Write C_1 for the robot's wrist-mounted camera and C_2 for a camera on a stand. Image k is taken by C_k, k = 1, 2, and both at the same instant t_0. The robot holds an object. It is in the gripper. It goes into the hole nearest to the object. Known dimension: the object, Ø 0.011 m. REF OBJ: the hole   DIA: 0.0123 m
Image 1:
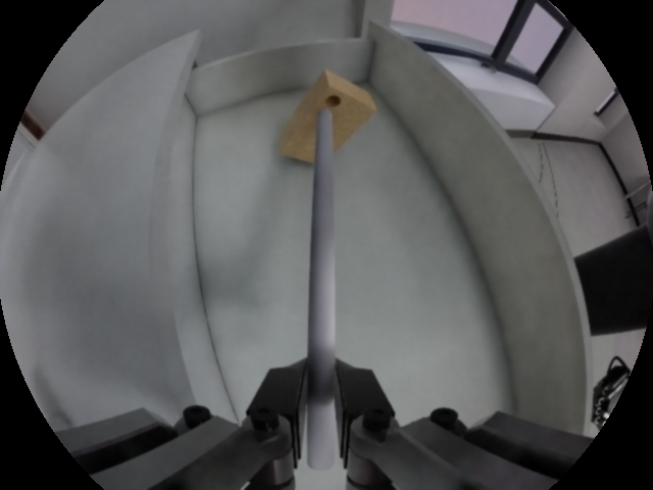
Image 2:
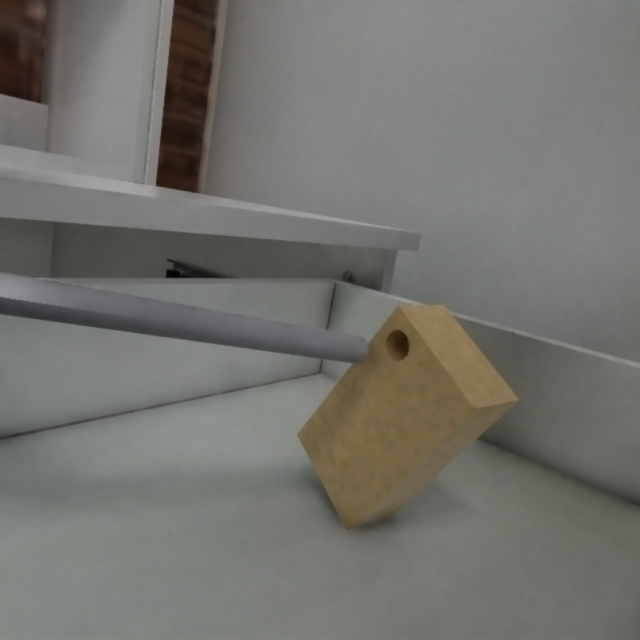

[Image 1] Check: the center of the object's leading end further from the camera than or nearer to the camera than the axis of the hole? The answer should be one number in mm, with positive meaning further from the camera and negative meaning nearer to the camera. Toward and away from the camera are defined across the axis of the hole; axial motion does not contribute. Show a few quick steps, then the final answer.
Image 1: leading end at [324, 113], hole at [333, 101]
Image 2: leading end at [361, 350], hole at [397, 345]
Let g be the gap along the axis, d the offset away from image 1's camera, and s the offset to the right in image 1
s ≈ -8.7 mm
In image 1 it looks 8.3 mm out along the axis: 0.59 g + 0.8 d + 0.03 s = 8.3
In image 2 it looks 1.1 mm across the axis (down is positive): 0.99 d + 0.14 s = 1.1
Solving: g = 11.3 mm, d = 2.3 mm
So: 2.3

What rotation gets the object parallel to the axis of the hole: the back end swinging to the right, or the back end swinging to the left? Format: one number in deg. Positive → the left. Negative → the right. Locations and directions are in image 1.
-6

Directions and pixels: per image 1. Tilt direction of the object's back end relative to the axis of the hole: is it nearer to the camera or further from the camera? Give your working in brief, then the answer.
Leading end at [324, 113]
50 mm back along its center line: [323, 153]
If it were straight, that would be at [333, 160]
The difference has a component of 7.7 px nearer to the camera
At about 0.99 px/mm, that's 7.7 / 0.99 = 7.8 mm
Its back end leans asin(7.8 / 50) = 9° that way, so its leading end points further from the camera
So: nearer
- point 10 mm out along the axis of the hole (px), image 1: [334, 108]
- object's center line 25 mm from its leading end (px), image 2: [309, 342]
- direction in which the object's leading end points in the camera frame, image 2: [0.80, 0.15, 0.58]
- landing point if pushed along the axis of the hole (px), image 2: [380, 349]
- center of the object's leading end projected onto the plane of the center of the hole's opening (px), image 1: [323, 105]

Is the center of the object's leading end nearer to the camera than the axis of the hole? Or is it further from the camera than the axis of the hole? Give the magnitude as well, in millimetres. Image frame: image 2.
further, 9.0 mm

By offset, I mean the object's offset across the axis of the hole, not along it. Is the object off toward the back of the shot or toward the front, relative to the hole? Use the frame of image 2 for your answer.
Toward the back

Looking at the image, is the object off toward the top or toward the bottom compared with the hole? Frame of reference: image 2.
It's off toward the bottom of the image.
